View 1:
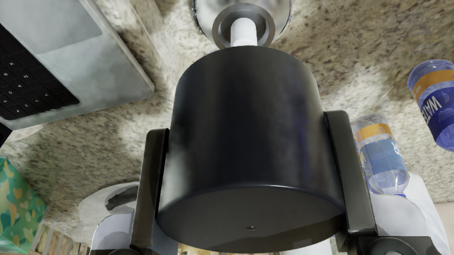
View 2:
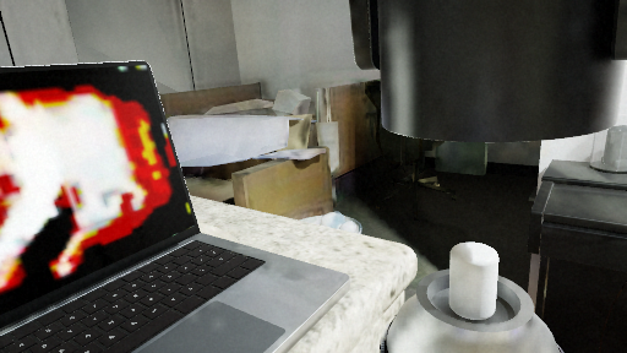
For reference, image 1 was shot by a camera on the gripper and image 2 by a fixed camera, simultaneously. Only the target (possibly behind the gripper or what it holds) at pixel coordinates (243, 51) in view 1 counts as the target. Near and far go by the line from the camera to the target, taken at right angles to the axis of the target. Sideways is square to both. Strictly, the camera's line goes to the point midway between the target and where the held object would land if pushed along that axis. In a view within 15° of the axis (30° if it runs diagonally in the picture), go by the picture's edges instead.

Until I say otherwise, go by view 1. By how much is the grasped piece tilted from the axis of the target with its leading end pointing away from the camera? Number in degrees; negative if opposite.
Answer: -1
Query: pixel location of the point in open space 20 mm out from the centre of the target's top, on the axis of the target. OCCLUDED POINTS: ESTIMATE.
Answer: [244, 82]
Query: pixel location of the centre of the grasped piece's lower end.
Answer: [245, 101]
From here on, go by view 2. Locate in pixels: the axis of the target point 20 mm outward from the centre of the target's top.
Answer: [476, 178]
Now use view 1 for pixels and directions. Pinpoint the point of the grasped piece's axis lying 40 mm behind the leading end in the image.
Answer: [249, 205]
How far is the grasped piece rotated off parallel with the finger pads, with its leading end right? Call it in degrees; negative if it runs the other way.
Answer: 0
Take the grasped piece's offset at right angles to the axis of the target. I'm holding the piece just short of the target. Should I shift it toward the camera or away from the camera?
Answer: I should shift it away from the camera.
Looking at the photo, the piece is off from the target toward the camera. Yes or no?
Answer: Yes
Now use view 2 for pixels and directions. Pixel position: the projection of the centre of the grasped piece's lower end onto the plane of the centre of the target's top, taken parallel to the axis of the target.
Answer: [481, 245]
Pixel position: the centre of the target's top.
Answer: [473, 250]
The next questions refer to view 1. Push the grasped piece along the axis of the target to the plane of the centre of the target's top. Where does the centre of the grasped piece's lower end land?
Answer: [243, 44]
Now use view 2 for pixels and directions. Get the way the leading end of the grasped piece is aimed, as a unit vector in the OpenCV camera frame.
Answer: [0.09, 0.95, 0.30]
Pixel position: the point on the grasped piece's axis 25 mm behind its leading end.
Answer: [491, 10]
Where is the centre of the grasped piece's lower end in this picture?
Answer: [487, 119]
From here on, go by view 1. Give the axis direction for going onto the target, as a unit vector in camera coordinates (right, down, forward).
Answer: [0.01, -0.78, 0.62]
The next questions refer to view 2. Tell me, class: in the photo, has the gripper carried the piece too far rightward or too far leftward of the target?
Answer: It has carried it too far rightward.
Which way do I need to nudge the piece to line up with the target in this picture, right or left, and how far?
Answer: Left, 2 mm
